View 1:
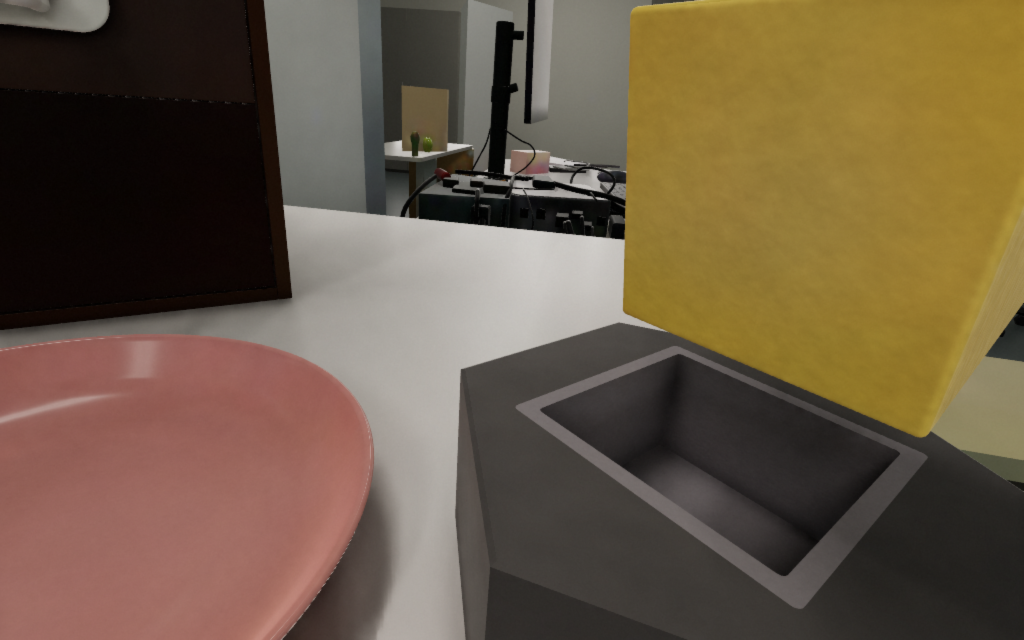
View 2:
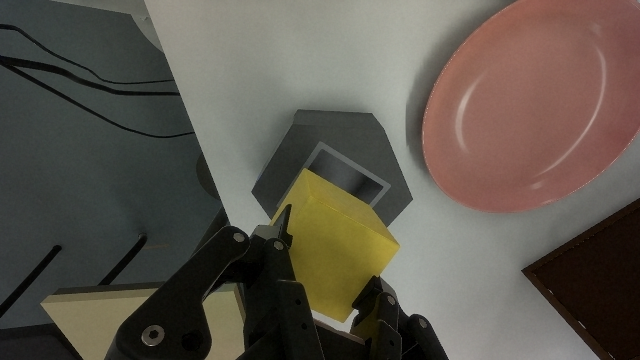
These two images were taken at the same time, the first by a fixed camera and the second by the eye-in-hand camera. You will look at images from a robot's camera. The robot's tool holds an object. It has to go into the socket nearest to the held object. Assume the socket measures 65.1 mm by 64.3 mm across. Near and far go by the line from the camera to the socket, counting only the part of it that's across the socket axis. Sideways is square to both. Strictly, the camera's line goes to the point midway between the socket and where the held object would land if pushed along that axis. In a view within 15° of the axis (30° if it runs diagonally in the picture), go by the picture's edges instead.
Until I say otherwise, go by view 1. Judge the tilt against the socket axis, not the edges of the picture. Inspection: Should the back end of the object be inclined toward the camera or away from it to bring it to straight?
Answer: The back end should be inclined 11° away from the camera.
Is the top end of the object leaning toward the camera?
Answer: Yes
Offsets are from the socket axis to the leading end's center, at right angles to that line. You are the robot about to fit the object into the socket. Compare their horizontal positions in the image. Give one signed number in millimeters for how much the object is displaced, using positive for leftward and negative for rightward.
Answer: -12.9 mm
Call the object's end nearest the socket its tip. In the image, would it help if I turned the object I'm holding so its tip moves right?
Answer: No
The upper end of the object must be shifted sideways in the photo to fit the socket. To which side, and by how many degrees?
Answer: Right, 4°
